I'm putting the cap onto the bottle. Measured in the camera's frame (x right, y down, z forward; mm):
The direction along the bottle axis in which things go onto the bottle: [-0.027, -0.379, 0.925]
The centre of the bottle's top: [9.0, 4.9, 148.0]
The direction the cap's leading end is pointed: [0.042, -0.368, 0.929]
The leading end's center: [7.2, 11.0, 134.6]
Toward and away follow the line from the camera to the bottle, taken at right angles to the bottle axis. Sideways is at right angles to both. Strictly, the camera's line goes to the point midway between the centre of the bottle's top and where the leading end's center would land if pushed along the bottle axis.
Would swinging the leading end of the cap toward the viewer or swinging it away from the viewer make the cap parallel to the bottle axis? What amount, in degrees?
Toward, 1°
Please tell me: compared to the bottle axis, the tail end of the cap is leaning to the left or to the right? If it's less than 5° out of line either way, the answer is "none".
none
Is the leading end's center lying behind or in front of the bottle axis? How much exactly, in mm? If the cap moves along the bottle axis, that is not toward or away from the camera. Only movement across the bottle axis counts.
Behind, 0.2 mm
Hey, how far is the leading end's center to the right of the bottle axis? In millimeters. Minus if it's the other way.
-2.3
